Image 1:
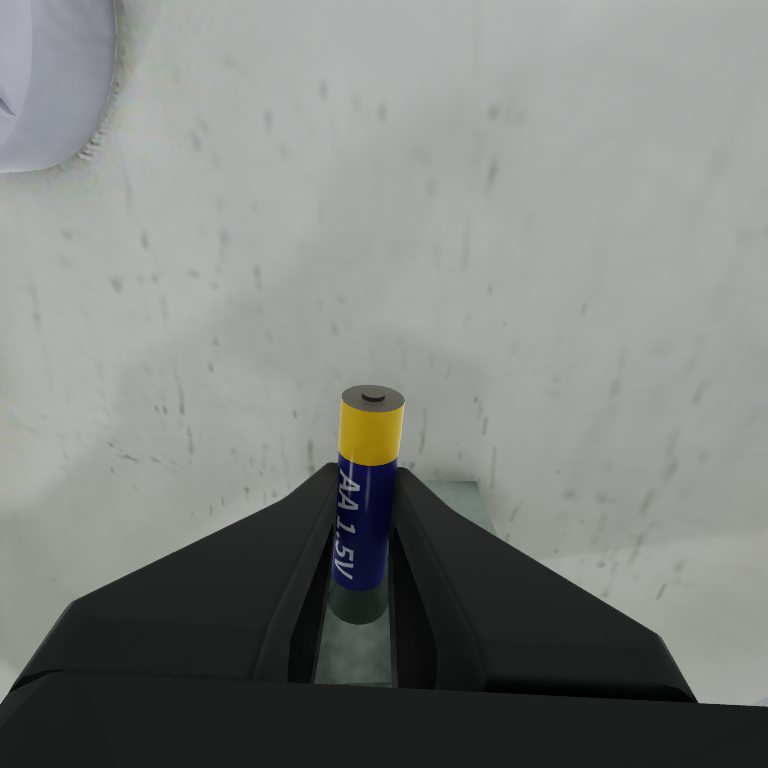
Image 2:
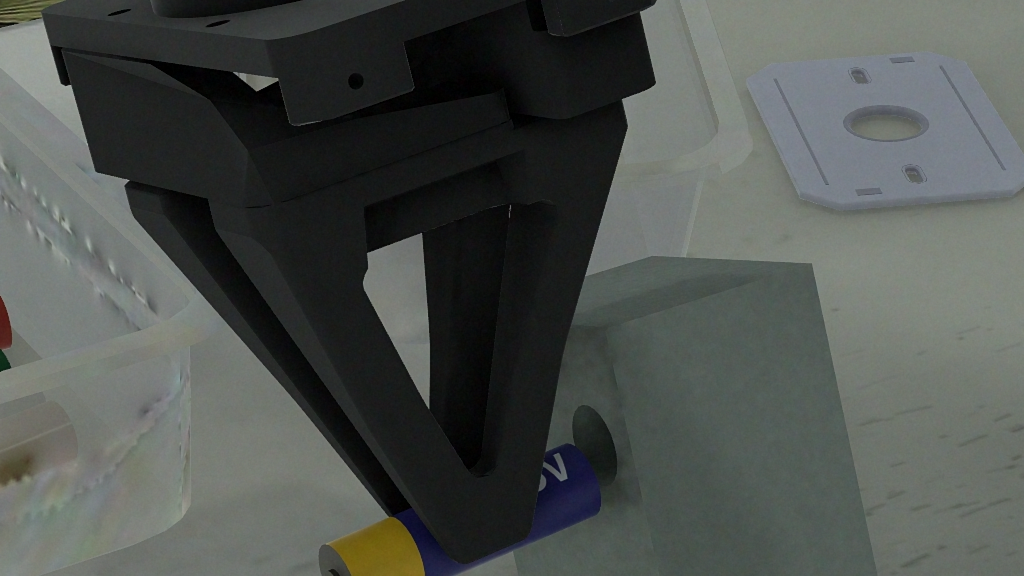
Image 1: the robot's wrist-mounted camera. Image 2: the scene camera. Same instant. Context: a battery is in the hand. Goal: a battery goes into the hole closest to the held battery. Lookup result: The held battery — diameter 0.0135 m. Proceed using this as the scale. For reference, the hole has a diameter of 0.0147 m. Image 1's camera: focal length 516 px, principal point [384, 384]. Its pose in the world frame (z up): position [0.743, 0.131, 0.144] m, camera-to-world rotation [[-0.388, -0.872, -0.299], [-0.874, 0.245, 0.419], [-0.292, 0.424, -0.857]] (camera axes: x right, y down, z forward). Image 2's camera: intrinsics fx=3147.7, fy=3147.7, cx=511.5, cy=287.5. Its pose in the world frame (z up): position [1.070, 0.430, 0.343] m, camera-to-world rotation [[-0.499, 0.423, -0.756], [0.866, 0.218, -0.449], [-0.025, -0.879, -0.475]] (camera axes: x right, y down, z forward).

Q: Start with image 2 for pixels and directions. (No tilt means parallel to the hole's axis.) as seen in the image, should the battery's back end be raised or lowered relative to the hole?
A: it should be raised.
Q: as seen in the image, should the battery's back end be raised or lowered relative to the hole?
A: it should be raised.
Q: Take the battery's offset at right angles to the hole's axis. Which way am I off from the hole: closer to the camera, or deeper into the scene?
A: Deeper into the scene.
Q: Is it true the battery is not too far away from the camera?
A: No
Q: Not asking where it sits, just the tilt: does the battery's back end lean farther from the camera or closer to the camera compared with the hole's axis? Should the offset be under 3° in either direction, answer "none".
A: none
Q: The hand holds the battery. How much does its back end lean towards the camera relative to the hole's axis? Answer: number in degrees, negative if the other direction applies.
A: -1
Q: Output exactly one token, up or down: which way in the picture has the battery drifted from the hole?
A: down
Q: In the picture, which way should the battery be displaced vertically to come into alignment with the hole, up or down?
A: Up
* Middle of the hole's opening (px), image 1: [358, 598]
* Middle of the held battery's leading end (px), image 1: [358, 571]
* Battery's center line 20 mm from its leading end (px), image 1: [363, 506]
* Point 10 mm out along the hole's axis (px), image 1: [361, 569]
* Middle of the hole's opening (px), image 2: [594, 445]
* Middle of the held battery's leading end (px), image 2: [580, 479]
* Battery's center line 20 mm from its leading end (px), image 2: [483, 520]
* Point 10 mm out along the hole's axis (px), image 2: [545, 462]
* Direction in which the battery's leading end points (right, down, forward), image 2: [0.84, -0.33, 0.42]
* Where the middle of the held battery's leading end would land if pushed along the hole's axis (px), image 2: [600, 472]
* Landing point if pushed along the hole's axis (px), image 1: [357, 582]
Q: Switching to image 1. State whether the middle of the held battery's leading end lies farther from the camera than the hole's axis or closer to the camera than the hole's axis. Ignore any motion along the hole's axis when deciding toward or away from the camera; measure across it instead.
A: Farther
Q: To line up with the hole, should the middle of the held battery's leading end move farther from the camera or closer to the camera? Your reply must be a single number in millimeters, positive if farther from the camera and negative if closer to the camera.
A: -4.8
